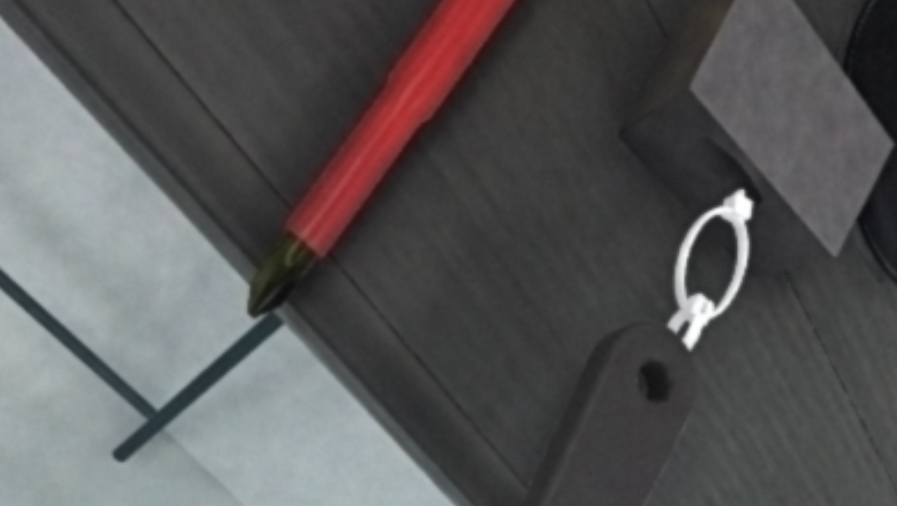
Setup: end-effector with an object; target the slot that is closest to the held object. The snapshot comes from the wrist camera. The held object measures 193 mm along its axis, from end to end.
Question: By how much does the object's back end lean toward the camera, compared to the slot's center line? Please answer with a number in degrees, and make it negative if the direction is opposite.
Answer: +5

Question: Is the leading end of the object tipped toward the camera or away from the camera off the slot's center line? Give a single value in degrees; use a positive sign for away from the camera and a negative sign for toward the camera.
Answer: +5

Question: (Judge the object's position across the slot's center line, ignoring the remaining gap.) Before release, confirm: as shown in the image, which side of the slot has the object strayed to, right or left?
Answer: Right

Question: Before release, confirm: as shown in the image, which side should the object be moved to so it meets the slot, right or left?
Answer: Left

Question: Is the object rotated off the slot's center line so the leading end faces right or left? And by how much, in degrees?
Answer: Left, 2 degrees

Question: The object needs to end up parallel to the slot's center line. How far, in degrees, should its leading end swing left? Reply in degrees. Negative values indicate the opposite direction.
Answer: -2

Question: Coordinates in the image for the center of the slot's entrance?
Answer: (730, 172)

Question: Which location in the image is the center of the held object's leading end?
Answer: (743, 195)

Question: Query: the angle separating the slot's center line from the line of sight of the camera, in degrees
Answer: 57 degrees

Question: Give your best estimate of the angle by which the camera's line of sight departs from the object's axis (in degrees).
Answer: 53 degrees

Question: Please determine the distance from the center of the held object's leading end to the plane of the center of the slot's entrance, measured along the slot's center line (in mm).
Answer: 2.8 mm

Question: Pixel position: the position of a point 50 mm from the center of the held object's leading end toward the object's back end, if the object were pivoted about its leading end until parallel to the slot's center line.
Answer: (632, 409)

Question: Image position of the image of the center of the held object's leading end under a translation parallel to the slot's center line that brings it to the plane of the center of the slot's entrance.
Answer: (750, 183)
